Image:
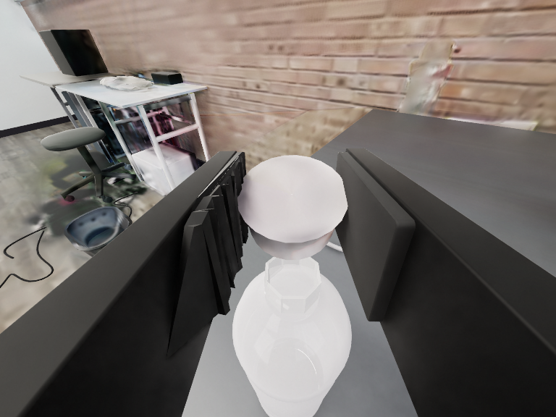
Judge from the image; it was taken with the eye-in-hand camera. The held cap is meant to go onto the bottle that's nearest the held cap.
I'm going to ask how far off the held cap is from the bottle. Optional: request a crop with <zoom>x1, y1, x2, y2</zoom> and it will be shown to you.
<zoom>200, 150, 420, 370</zoom>
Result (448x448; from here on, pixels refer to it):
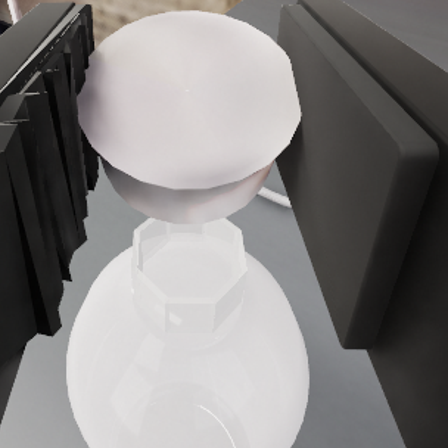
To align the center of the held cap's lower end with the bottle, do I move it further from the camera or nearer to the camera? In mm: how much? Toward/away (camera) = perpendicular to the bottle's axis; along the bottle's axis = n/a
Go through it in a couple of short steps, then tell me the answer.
Lower end at (186, 143), bottle at (188, 249)
Gap along the axis ≈ 28.3 mm
Pushed straight on, it lands at (184, 233)
Its miss has a component of 15.4 px further from the camera
Scale that way ≈ 3.84 px/mm
Offset = 15.4 / 3.84 = 4.0 mm
Answer: nearer, 4.0 mm
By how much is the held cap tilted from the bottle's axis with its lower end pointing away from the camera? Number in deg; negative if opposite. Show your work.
If it were straight, the held cap would be seen about 47° from end-on
It's seen about 32° from end-on
Its upper end leans 47 - 32 = 15° nearer to the camera, so its lower end points further from the camera
Answer: 15
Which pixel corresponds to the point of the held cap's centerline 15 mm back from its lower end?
(187, 92)
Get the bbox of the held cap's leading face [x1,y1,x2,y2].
[101, 78, 273, 224]
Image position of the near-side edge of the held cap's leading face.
(184, 225)
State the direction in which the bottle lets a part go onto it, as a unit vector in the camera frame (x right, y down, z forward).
[0.03, 0.77, 0.64]
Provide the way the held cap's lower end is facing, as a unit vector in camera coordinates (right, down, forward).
[0.04, 0.57, 0.82]
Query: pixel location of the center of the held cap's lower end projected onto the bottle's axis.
(190, 158)
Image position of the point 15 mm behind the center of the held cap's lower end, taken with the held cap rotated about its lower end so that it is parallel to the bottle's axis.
(187, 75)
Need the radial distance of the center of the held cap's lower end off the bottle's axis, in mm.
4.1 mm
